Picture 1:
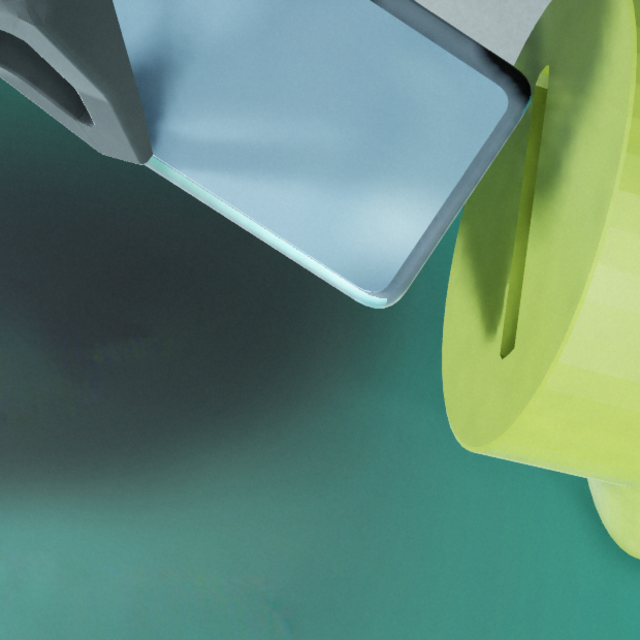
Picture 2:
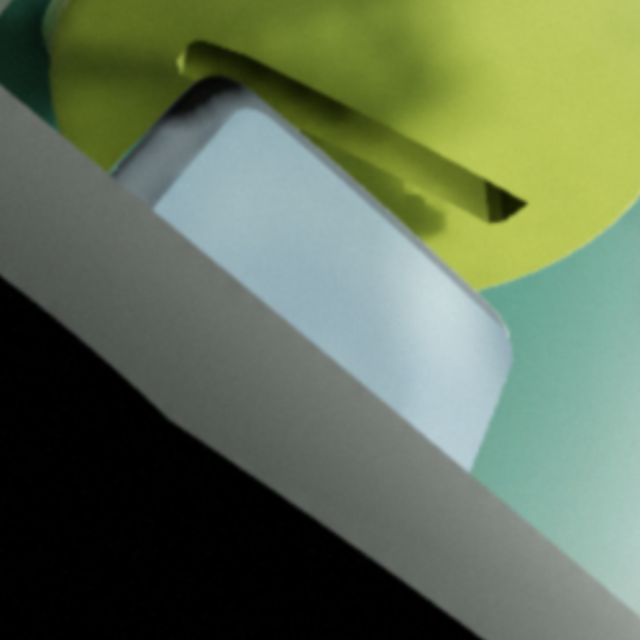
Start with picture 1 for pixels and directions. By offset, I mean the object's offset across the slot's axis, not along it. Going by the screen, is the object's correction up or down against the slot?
The correction is up on the screen.
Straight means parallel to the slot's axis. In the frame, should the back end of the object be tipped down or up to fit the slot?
down
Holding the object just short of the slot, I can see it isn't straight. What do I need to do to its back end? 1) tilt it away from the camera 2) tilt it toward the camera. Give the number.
2
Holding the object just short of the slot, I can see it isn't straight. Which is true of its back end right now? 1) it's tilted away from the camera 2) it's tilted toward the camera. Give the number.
1
